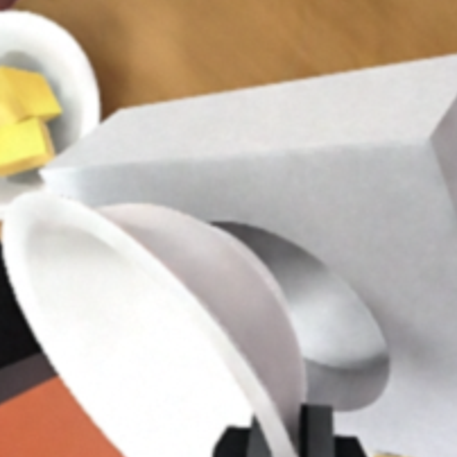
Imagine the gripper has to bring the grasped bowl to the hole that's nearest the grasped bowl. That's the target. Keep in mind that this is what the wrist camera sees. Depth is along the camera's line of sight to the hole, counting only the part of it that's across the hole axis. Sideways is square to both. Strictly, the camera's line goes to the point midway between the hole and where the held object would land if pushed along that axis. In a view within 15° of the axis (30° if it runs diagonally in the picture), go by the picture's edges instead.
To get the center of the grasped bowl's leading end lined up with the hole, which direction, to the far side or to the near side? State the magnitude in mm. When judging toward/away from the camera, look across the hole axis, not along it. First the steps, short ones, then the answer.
Leading end at (230, 289), hole at (272, 321)
Gap along the axis ≈ 12.3 mm
Pushed straight in, it lands at (255, 259)
Its miss has a component of 38.8 px to the near side
Scale that way ≈ 2.01 px/mm
Offset = 38.8 / 2.01 = 19.3 mm
So: Far side, 19.3 mm
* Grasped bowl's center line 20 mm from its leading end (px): (175, 339)
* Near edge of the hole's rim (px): (322, 261)
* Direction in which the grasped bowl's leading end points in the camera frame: [0.63, -0.46, 0.62]
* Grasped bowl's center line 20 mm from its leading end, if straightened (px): (184, 346)
